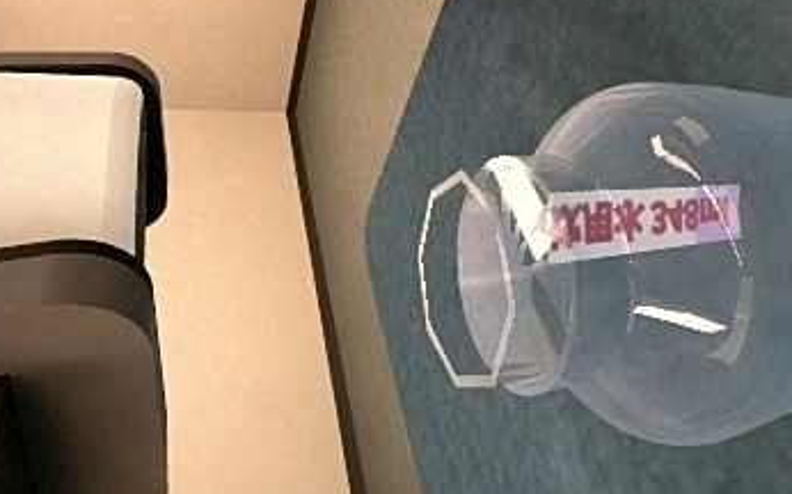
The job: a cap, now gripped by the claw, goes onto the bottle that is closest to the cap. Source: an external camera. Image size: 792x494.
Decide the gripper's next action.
Shift the cap 6.3 mm toward the bottom of the picture and 6.3 mm away from the viewer. Then slide it straight on.
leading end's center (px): [140, 259]
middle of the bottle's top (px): [458, 278]
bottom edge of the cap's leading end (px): [136, 459]
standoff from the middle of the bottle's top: 37.2 mm
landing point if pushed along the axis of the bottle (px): [474, 229]
